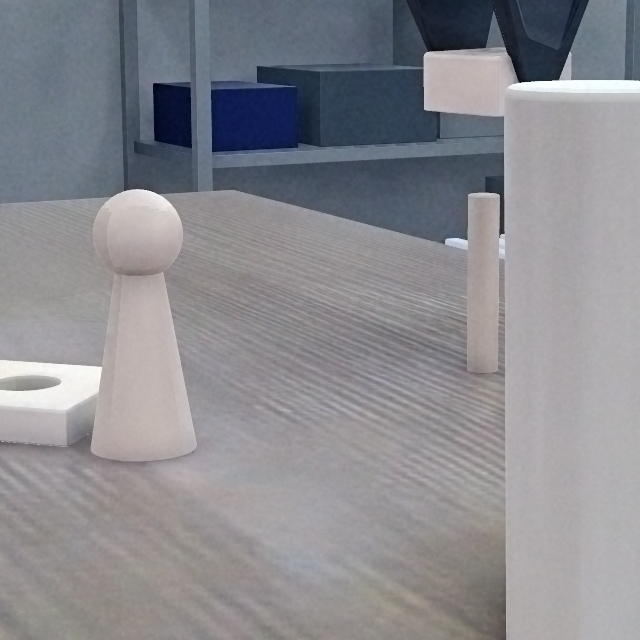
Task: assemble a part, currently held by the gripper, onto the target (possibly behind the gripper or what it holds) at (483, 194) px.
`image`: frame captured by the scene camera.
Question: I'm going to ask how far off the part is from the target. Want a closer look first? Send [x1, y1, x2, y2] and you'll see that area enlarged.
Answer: [380, 20, 640, 280]
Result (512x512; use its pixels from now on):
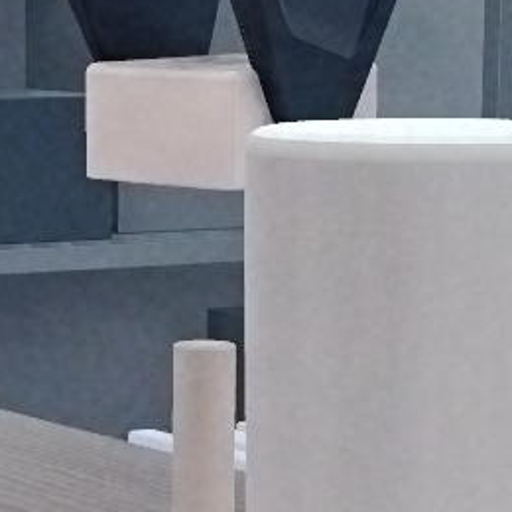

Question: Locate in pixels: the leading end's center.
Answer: [231, 177]

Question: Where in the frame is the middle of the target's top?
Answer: [204, 343]

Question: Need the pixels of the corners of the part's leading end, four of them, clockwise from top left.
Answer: [81, 177], [233, 163], [383, 176], [229, 191]

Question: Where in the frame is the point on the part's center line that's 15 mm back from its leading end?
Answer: [231, 67]

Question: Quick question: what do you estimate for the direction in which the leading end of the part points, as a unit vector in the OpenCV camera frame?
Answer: [0.02, 0.98, 0.22]

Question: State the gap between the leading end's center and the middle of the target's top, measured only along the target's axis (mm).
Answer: 23.1 mm

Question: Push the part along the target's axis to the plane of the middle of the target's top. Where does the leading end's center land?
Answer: [229, 343]

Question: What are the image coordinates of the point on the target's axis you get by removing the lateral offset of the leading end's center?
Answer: [206, 177]

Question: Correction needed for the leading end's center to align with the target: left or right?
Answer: Left

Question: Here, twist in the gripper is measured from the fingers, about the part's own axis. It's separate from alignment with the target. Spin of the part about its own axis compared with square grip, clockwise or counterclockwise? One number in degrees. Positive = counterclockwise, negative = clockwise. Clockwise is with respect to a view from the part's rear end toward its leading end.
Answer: +1

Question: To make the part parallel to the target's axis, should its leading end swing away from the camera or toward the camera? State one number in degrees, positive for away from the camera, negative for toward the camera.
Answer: -1

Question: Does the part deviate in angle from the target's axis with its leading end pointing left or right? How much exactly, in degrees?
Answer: Right, 1°

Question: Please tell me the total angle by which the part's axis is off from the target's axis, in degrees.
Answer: 2°
